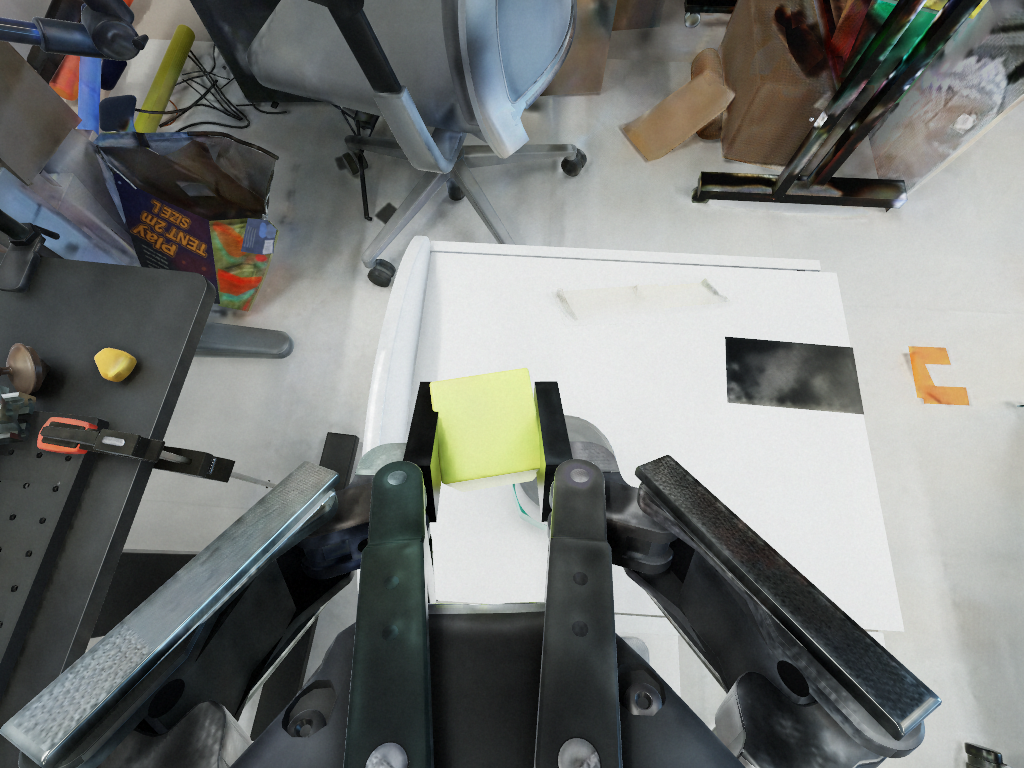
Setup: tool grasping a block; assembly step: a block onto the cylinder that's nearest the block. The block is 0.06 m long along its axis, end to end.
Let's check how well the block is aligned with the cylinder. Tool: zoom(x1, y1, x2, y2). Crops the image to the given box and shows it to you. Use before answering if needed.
zoom(280, 200, 700, 620)
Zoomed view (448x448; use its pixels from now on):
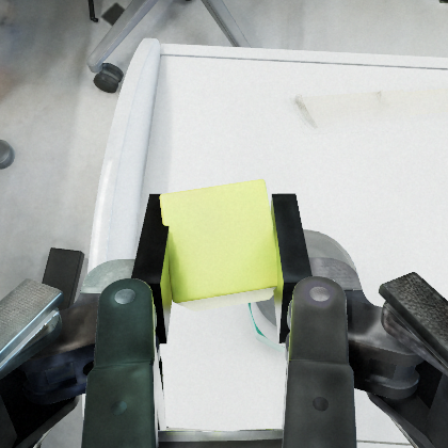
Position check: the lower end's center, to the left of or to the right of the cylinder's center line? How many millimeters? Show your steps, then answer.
Lower end at [225, 266], cylinder at [304, 283]
Gap along the axis ≈ 15.5 mm
Pushed straight on, it lands at [227, 274]
Its miss has a component of 76.7 px left
Scale that way ≈ 2.5 px/mm
Offset = 76.7 / 2.5 = 30.7 mm
So: 30.7 mm left
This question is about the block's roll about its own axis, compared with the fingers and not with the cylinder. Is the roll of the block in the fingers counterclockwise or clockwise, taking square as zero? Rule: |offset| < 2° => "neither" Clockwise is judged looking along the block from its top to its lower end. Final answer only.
Counterclockwise
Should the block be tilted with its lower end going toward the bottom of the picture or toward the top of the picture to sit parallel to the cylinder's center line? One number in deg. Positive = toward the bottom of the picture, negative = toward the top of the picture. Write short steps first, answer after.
Lower end at [225, 266]
50 mm back along its center line: [221, 244]
If it were straight, that would be at [218, 228]
The difference has a component of 16.3 px toward the bottom of the picture
At about 3.41 px/mm, that's 16.3 / 3.41 = 4.8 mm
Its top leans asin(4.8 / 50) = 6° that way, so its lower end points toward the top of the picture
So: 6
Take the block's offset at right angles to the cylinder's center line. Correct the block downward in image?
Yes
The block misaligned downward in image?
No
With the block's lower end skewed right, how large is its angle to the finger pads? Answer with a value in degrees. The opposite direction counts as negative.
1
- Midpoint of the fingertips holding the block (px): [224, 219]
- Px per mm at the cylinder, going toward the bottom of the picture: 2.5
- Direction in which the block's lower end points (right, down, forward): [-0.01, 0.25, 0.97]
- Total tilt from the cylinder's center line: 6°
